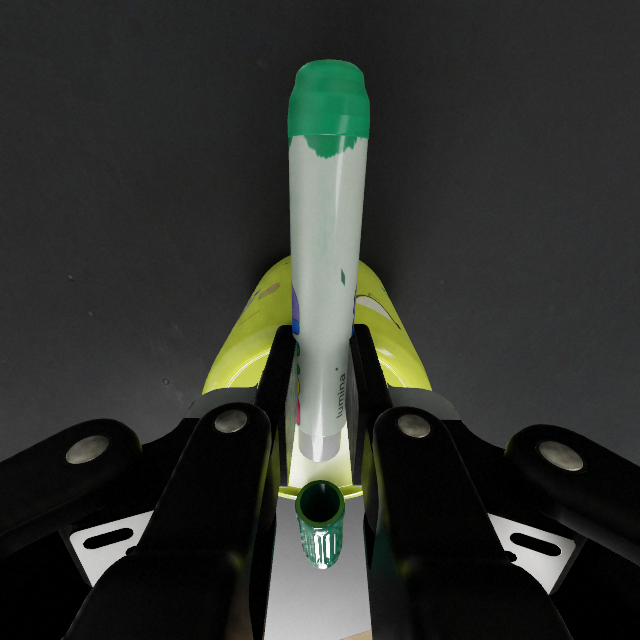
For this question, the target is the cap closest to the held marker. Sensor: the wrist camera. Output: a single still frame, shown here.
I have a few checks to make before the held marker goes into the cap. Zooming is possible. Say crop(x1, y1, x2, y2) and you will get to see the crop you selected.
crop(190, 300, 450, 560)
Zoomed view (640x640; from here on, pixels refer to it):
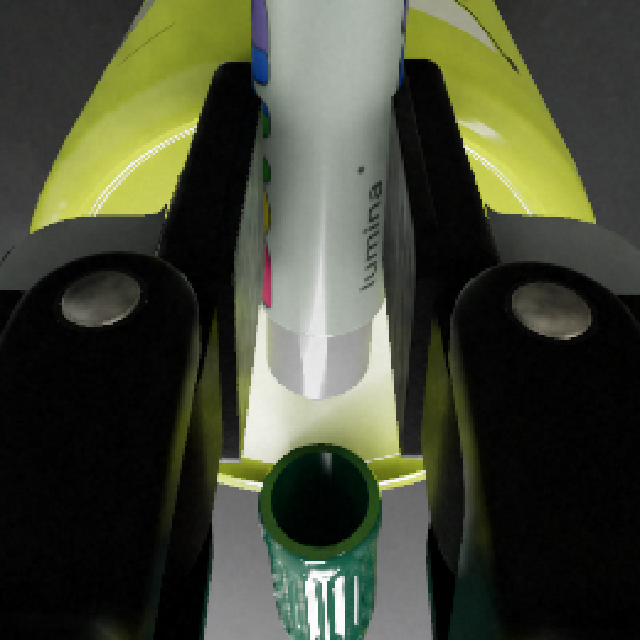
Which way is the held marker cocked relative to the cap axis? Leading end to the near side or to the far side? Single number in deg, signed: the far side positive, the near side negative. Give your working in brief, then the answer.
Leading end at [316, 395]
50 mm back along its center line: [325, 65]
If it were straight, that would be at [297, 67]
The difference has a component of 0.3 px to the far side
At about 4.27 px/mm, that's 0.3 / 4.27 = 0.1 mm
Its back end leans asin(0.1 / 50) = 0° that way
Final answer: 0
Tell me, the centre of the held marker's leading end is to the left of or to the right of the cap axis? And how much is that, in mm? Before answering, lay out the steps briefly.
Leading end at [316, 395], cap at [319, 496]
Gap along the axis ≈ 23.9 mm
Pushed straight in, it lands at [323, 507]
Its miss has a component of 3.0 px right
Scale that way ≈ 6.67 px/mm
Offset = 3.0 / 6.67 = 0.4 mm
Final answer: 0.4 mm right
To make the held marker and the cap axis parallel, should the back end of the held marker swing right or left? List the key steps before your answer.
Leading end at [316, 395]
50 mm back along its center line: [325, 65]
If it were straight, that would be at [297, 67]
The difference has a component of 28.2 px right
At about 9.35 px/mm, that's 28.2 / 9.35 = 3.0 mm
Its back end leans asin(3.0 / 50) = 3° that way, so its leading end points left
Final answer: left
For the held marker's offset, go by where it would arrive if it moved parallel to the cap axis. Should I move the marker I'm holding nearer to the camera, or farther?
I should move it farther.
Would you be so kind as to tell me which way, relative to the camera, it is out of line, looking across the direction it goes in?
Toward the camera
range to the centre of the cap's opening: 13.4 cm
